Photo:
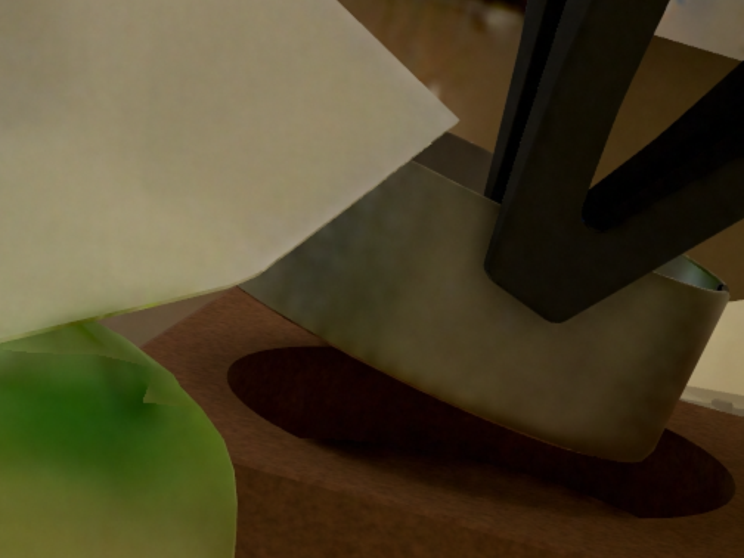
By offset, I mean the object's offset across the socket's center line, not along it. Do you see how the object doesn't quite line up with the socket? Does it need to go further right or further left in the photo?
It needs to go further right.
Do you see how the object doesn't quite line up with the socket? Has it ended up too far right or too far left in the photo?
It's ended up too far left.
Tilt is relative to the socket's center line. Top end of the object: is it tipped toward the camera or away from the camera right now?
away
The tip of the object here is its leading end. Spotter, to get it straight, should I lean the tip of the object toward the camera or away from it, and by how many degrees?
Away from the camera, 5°
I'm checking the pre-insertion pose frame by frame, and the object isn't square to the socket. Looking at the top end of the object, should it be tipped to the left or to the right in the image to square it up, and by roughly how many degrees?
To the left, about 13°
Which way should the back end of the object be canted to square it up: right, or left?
It should be canted left.
